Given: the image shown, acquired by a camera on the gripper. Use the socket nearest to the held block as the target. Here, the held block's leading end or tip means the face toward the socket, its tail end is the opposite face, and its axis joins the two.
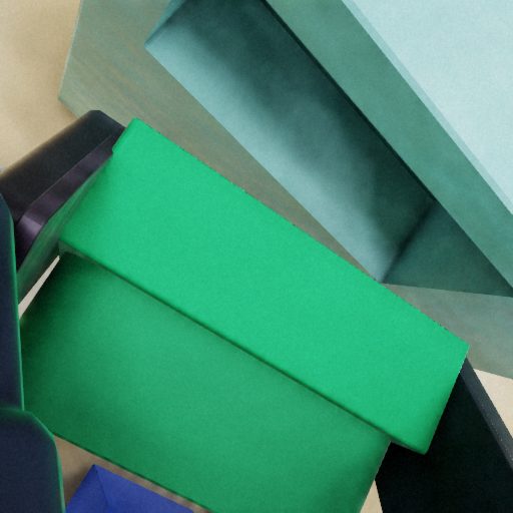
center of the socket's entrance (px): (322, 165)
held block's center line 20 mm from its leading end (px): (224, 355)
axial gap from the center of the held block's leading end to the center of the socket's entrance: 13.4 mm
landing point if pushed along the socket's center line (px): (322, 196)

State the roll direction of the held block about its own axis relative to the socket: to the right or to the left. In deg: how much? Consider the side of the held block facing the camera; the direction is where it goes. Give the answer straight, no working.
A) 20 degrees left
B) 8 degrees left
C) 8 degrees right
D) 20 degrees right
B

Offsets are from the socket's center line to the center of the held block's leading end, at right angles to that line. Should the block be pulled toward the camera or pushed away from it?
pulled

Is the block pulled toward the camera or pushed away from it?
pushed

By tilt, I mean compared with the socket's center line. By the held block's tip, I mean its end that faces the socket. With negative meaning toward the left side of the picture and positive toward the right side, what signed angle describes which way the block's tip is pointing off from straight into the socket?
-8°

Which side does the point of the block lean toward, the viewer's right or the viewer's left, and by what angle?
The viewer's left, 8°

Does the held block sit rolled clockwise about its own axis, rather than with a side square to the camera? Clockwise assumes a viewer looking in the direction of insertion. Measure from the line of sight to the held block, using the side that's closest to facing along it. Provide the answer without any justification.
yes
